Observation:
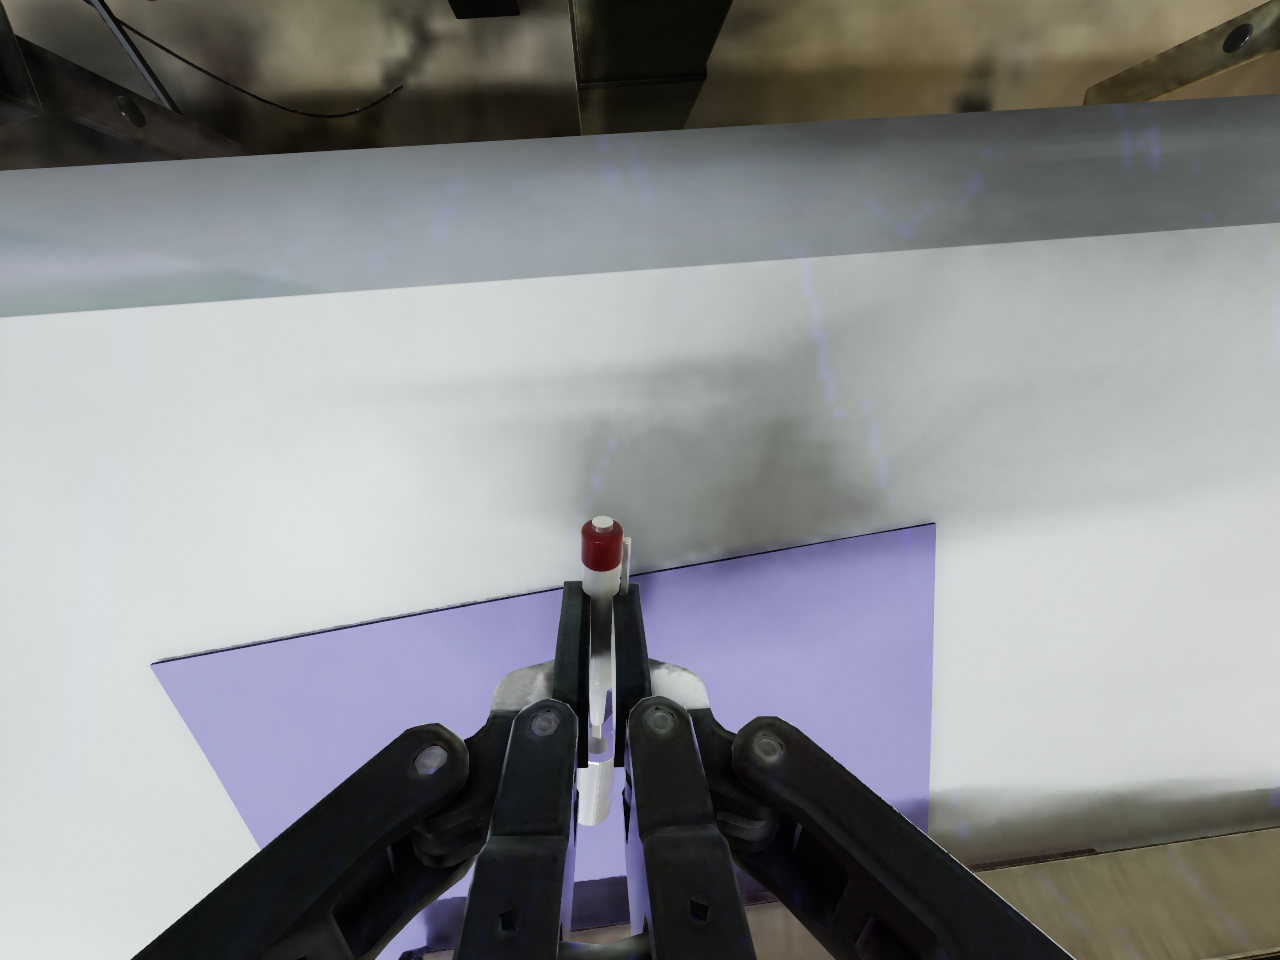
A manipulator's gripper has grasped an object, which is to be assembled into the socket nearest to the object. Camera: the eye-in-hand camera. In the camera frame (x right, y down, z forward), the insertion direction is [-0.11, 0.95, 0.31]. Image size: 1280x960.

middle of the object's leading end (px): [596, 736]
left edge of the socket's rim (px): [584, 743]
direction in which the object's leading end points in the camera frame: [-0.06, 0.88, 0.48]
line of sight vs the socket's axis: 44°
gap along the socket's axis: 9 mm
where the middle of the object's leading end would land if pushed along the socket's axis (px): [594, 759]
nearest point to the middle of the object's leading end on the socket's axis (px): [599, 721]
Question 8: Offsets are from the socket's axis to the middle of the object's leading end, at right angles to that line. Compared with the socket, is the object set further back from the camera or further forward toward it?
Further forward
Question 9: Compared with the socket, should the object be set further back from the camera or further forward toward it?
Further back
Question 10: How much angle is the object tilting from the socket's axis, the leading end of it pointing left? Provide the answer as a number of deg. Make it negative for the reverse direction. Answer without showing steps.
-3
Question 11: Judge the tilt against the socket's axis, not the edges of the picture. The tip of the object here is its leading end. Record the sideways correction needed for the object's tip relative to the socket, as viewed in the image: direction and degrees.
Left, 3°
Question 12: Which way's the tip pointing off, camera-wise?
Away from the camera.
